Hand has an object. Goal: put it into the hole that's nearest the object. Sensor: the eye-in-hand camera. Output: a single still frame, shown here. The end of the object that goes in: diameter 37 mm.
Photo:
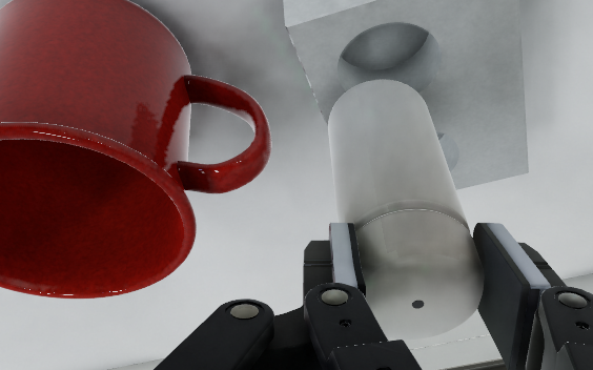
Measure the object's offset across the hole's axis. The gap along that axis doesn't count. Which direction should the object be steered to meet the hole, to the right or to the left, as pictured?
It should be steered to the right.
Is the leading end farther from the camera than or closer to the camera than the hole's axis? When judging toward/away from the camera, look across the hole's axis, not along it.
farther
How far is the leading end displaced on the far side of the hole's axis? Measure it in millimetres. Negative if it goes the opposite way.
14
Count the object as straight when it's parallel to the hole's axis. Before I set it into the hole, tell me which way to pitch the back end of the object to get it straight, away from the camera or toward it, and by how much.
Away from the camera by 11°
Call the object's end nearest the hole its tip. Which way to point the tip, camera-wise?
Toward the camera.
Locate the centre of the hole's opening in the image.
(389, 65)
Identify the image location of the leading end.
(377, 120)
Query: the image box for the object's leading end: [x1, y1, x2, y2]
[328, 77, 426, 159]
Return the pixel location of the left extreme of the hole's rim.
(338, 78)
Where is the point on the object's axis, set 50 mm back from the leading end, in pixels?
(397, 210)
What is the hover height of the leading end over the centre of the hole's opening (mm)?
12 mm
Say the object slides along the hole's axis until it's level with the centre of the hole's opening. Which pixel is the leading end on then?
(373, 99)
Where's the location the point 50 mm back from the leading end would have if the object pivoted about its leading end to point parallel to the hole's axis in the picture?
(399, 231)
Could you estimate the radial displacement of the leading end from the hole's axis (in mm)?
16 mm
